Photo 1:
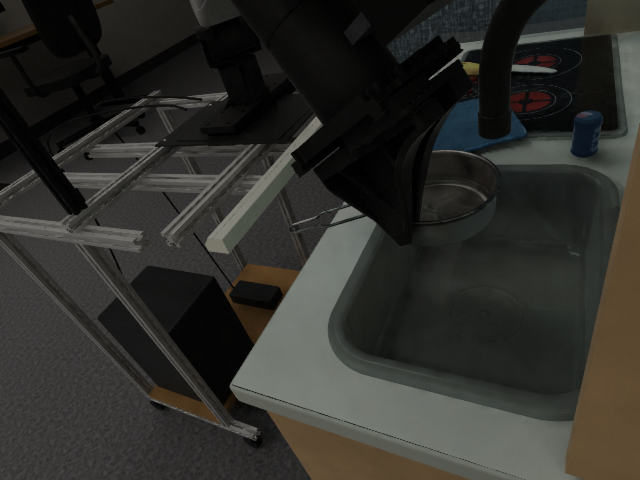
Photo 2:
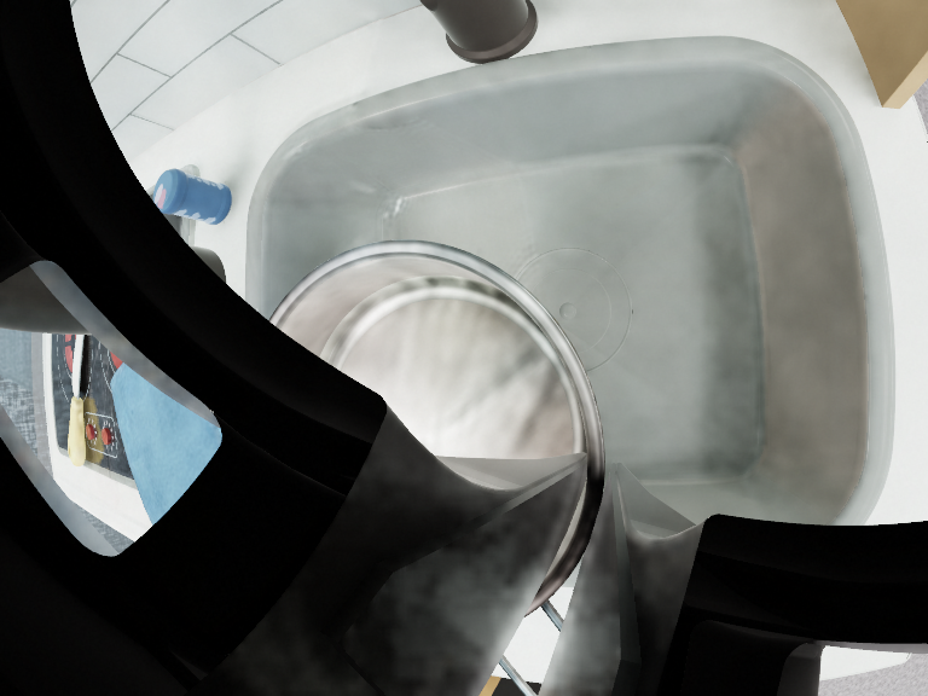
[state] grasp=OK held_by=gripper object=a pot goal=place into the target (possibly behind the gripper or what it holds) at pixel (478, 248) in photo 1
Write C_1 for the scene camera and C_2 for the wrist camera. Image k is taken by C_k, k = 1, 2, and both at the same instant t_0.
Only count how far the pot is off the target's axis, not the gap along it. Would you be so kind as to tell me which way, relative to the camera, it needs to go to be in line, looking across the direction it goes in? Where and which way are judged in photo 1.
Toward the camera
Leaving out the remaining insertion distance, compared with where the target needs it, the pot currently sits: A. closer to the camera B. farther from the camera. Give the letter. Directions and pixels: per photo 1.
B
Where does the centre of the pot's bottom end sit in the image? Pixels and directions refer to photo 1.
[435, 213]
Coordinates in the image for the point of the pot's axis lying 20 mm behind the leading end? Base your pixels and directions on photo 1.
[433, 193]
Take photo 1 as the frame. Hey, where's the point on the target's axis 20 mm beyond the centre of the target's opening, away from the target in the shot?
[478, 228]
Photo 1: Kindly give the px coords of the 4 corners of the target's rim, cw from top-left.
[413, 168], [603, 169], [612, 412], [325, 345]
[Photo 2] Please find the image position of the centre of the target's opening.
[513, 307]
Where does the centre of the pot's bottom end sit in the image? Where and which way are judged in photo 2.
[438, 433]
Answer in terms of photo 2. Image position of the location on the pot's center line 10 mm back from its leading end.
[422, 440]
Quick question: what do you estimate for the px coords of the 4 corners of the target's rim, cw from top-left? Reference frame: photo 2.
[263, 155], [808, 49], [856, 552], [271, 517]
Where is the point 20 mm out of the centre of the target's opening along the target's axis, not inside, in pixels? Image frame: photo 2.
[492, 300]
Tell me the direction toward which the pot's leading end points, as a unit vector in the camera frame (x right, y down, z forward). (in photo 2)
[0.39, 0.00, 0.92]
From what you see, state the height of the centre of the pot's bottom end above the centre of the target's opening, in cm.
1.70
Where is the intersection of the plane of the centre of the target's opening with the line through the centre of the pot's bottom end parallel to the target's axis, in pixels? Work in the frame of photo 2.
[461, 424]
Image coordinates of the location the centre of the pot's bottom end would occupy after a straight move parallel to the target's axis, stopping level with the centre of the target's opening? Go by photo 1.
[437, 229]
